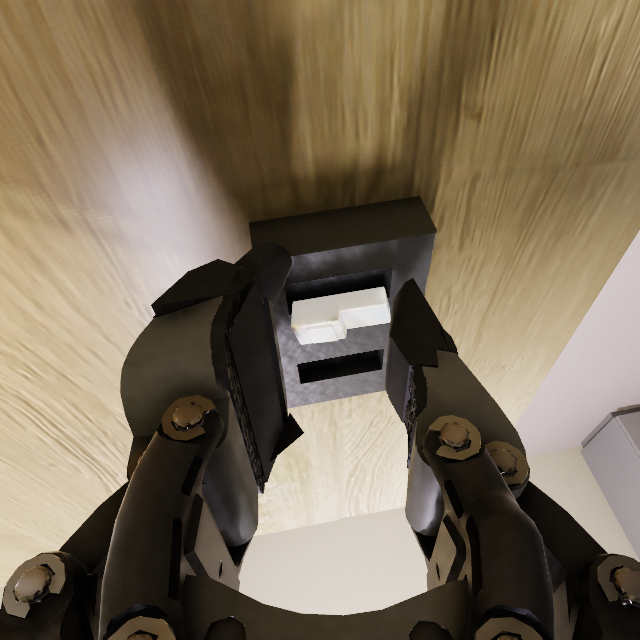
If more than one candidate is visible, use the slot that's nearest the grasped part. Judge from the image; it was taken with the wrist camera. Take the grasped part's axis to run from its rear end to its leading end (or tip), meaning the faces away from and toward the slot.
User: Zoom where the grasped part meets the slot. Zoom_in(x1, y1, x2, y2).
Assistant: zoom_in(240, 240, 420, 420)
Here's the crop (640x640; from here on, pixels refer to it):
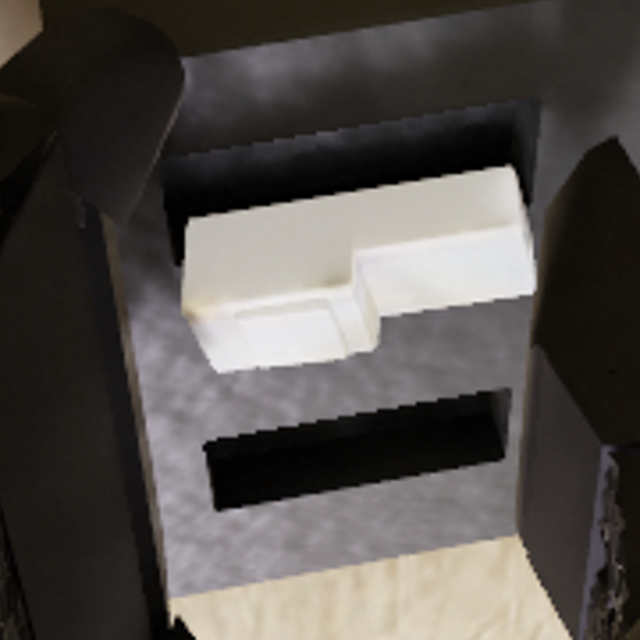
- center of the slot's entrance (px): (353, 184)
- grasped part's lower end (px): (359, 225)
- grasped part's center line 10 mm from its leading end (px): (361, 328)
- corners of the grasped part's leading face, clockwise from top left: (185, 216), (513, 161), (531, 234), (219, 283)
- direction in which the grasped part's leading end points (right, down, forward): [0.01, -0.79, 0.61]
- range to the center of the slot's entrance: 13.4 cm
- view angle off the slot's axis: 50 degrees
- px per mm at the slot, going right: 12.6
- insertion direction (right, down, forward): [-0.18, -0.77, 0.61]
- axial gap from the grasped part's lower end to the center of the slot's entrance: 3.7 mm
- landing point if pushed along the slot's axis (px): (349, 190)
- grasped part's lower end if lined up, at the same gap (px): (362, 219)

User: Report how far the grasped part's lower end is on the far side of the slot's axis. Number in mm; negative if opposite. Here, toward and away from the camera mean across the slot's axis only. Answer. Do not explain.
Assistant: 0.6

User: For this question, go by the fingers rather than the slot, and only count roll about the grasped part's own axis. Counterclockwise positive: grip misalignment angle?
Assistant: +12°

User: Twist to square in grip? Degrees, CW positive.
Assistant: +12°

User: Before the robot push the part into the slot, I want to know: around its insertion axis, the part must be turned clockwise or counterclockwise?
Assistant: Clockwise
